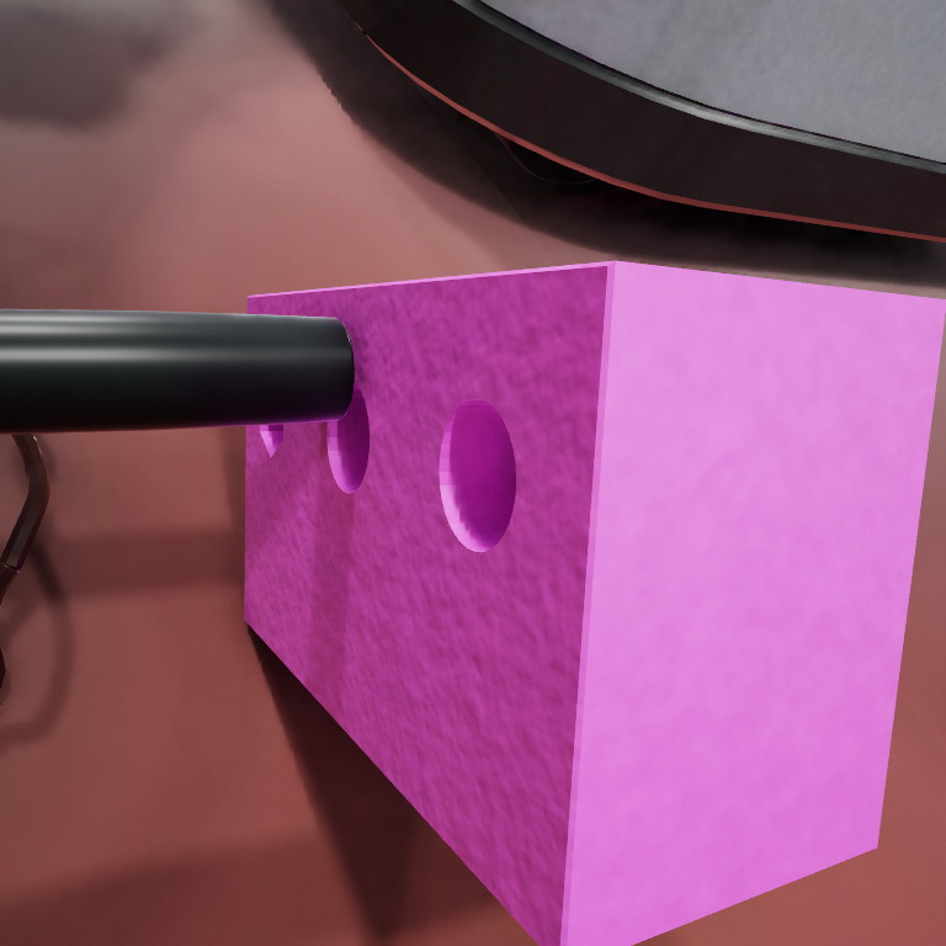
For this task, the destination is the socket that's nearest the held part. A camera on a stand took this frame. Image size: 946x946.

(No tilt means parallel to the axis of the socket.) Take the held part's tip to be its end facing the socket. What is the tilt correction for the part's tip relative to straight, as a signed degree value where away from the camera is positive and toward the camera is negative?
+3°

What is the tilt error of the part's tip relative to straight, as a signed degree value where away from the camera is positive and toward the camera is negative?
-3°

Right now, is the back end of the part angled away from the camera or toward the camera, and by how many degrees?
Away from the camera, 3 degrees

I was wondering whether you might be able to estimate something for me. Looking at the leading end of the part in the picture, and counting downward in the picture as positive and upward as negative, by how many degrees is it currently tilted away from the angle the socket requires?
-2°

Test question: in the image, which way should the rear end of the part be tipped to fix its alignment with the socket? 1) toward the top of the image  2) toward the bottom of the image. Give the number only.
1

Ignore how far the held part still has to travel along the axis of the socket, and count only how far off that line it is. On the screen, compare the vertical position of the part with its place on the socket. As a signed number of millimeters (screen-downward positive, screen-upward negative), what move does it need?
+12.7 mm

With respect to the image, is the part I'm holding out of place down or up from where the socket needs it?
up

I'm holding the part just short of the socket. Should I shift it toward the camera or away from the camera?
I should shift it toward the camera.

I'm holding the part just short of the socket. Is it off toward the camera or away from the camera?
It's off away from the camera.
